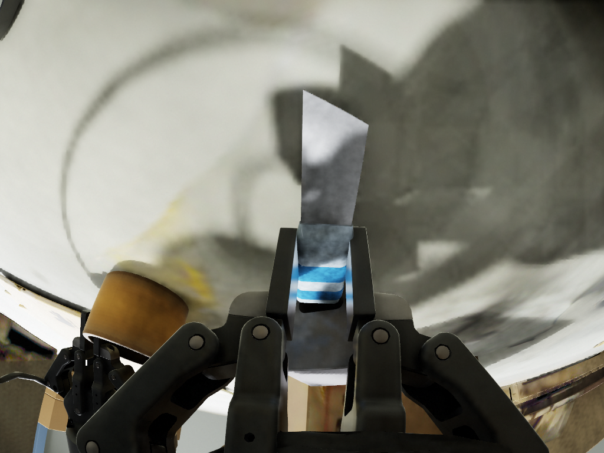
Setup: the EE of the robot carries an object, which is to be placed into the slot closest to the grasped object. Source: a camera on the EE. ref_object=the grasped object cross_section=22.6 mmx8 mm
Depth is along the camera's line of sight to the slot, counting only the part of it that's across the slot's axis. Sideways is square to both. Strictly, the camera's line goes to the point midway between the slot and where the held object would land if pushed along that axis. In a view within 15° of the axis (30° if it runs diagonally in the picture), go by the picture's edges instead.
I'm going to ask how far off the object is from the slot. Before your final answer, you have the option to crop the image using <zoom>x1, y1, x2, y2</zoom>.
<zoom>160, 130, 380, 350</zoom>
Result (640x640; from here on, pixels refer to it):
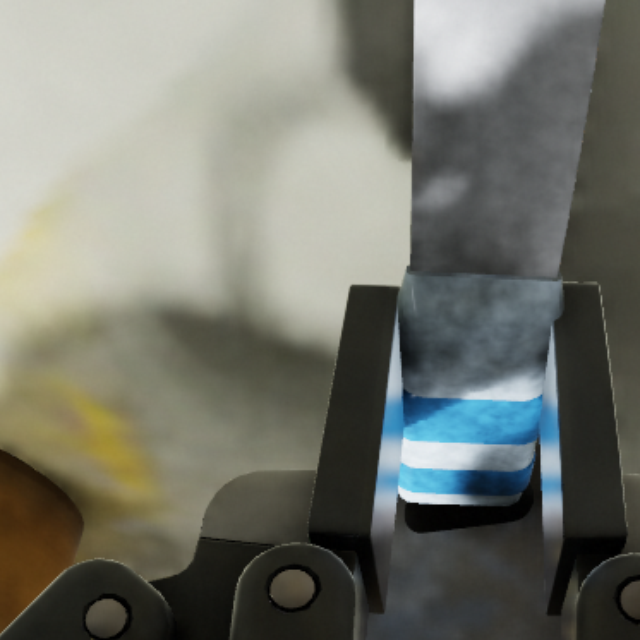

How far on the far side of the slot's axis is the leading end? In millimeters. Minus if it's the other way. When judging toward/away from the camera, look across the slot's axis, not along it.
0

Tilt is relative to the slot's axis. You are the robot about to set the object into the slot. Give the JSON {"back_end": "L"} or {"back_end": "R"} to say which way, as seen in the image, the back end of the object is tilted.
{"back_end": "R"}

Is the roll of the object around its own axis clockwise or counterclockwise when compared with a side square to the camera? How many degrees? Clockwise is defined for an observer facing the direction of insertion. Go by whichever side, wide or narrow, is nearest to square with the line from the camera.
5° counterclockwise
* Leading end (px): x=459, y=494
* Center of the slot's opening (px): x=467, y=504
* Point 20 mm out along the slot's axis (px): x=429, y=450
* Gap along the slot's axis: 4 mm
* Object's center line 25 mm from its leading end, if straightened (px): x=407, y=420
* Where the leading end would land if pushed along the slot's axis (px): x=465, y=503
